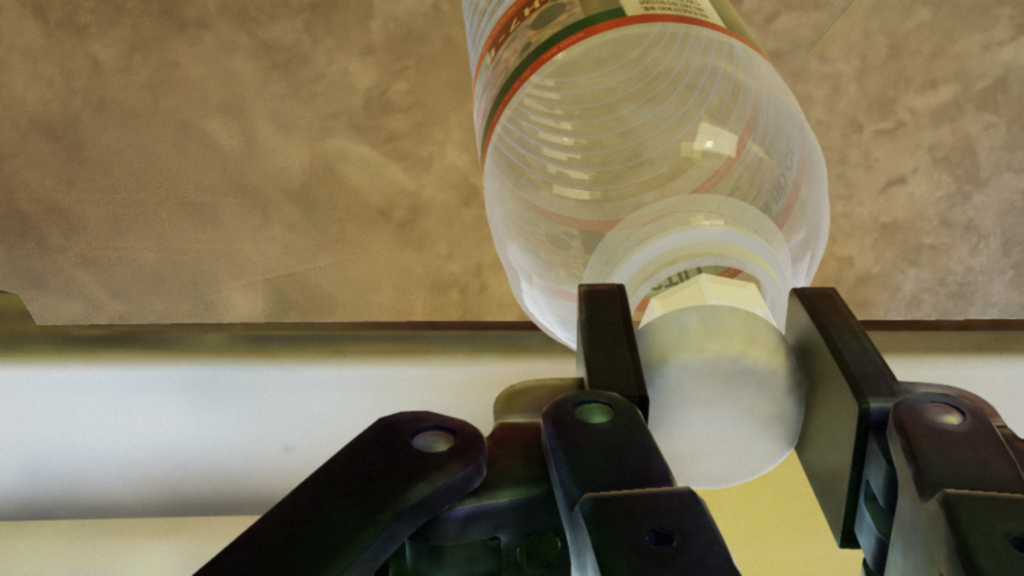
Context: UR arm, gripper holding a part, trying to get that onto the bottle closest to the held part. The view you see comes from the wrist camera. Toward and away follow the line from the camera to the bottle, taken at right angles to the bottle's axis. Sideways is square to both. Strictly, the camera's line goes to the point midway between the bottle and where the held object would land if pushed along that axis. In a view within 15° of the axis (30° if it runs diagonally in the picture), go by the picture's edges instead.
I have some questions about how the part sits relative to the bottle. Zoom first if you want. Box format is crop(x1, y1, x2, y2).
crop(580, 270, 860, 550)
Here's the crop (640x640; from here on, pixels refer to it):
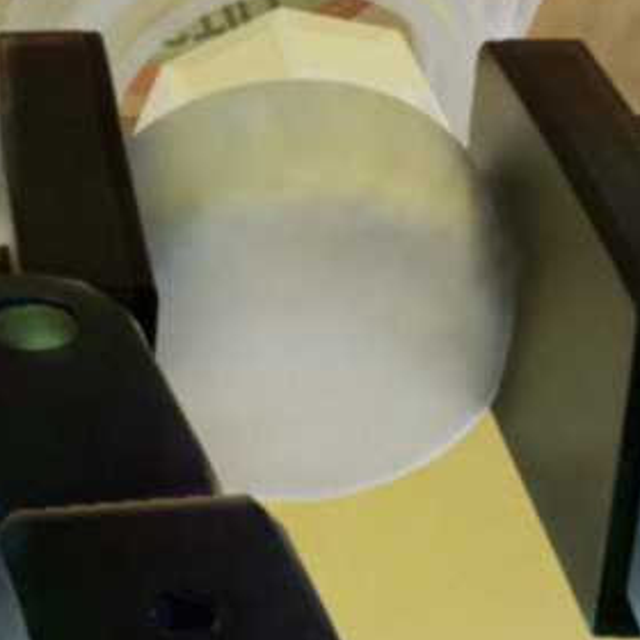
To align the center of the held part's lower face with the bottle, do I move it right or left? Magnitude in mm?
right, 2.7 mm
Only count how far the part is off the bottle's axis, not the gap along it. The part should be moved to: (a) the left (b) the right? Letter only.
b
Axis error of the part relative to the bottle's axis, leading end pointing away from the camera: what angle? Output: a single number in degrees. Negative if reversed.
+2
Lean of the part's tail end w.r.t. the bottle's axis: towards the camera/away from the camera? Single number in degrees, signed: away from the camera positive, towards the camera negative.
-2
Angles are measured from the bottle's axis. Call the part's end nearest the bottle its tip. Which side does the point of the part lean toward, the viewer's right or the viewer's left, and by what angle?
The viewer's right, 5°
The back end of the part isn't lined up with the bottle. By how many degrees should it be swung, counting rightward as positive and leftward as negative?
+5°
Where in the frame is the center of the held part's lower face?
[280, 249]
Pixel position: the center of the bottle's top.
[307, 205]
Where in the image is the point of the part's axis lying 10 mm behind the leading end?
[300, 347]
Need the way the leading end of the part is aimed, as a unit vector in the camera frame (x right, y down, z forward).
[0.01, -0.56, 0.83]
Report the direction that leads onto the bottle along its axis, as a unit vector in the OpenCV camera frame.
[-0.08, -0.56, 0.82]
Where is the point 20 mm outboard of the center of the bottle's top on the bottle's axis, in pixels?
[383, 405]
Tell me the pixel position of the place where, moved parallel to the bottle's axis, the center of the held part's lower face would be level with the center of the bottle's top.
[268, 215]
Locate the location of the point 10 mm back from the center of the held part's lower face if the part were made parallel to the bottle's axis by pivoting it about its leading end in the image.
[315, 347]
